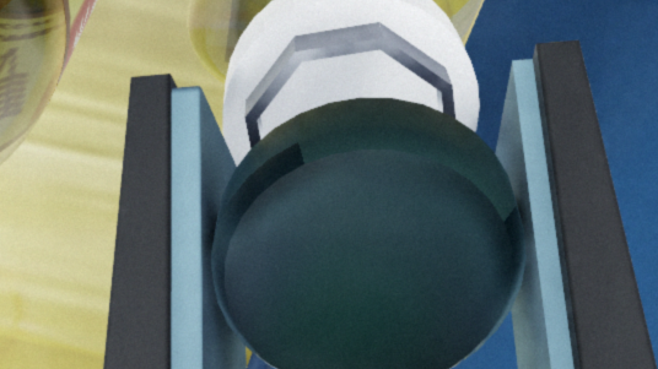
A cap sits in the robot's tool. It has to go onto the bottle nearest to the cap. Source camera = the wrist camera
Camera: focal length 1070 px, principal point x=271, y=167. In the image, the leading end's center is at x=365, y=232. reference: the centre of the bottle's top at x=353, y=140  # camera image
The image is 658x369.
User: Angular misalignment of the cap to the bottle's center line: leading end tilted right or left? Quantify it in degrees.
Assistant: right, 3 deg
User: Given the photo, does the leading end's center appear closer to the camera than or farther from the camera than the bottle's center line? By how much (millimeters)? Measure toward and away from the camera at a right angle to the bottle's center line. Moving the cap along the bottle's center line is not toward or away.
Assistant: farther, 1.9 mm
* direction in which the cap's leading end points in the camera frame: [0.07, -0.45, 0.89]
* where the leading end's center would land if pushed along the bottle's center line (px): x=354, y=154
